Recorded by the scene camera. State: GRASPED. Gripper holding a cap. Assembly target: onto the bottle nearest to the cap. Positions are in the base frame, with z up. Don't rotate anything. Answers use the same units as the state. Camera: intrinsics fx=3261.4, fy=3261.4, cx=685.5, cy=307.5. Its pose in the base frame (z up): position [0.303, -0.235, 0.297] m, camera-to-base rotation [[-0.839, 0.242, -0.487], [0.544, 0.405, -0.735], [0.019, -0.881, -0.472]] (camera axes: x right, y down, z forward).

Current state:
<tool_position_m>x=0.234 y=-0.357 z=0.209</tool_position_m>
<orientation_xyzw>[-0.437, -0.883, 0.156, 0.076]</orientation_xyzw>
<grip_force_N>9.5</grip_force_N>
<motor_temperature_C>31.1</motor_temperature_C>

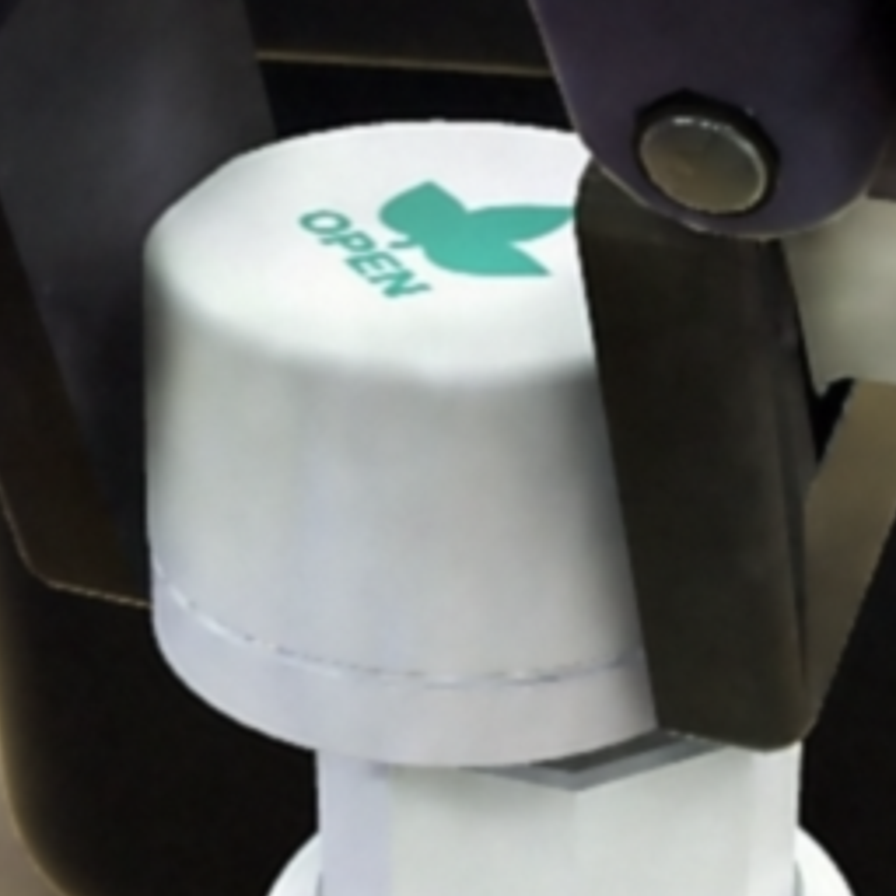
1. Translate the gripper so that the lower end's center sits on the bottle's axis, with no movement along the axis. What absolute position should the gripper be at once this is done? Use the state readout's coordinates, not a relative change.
x=0.229 y=-0.355 z=0.209

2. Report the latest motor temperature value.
31.1 C
